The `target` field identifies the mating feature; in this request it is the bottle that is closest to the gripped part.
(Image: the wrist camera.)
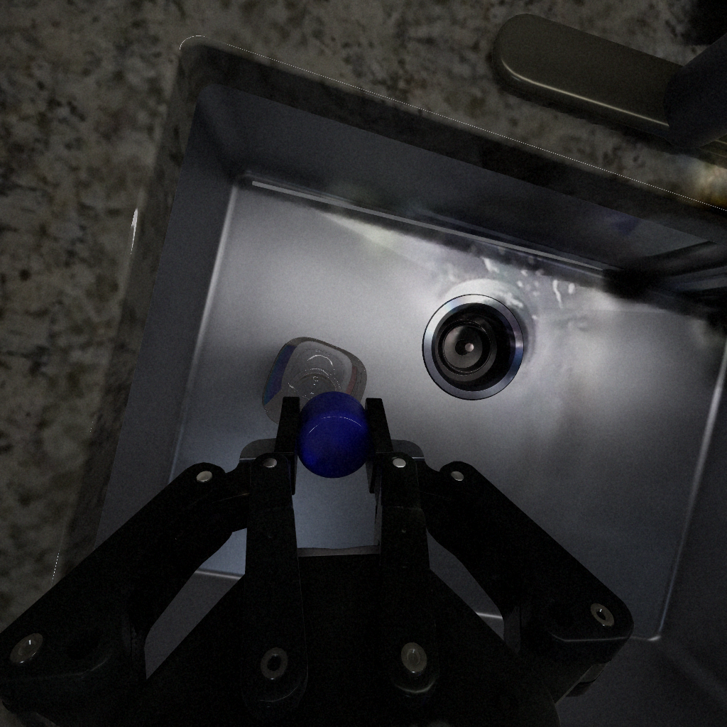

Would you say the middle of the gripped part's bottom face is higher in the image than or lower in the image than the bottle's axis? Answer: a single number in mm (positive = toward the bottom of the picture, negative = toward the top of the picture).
6
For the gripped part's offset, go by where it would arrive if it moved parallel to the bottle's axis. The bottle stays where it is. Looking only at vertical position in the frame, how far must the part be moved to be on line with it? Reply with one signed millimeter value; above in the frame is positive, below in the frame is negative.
+6 mm
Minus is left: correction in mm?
-9 mm
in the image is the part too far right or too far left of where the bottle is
too far right
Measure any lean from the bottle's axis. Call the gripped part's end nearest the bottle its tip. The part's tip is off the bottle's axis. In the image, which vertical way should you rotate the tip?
Down
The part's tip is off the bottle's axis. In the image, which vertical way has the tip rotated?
Up
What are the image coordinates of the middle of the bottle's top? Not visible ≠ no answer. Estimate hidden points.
(314, 399)
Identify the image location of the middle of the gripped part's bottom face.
(333, 423)
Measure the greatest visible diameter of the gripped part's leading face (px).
69 px
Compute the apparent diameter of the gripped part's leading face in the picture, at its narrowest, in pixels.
62 px
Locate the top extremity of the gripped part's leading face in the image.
(333, 391)
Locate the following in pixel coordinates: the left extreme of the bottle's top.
(289, 400)
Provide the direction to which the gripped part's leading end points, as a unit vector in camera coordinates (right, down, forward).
[-0.11, -0.30, 0.95]
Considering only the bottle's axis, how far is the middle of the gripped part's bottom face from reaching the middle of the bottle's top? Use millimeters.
Hard to tell when looking along the axis: about 15 to 36 mm. A side view would settle it.
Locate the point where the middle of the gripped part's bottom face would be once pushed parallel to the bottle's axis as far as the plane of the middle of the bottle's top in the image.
(331, 411)
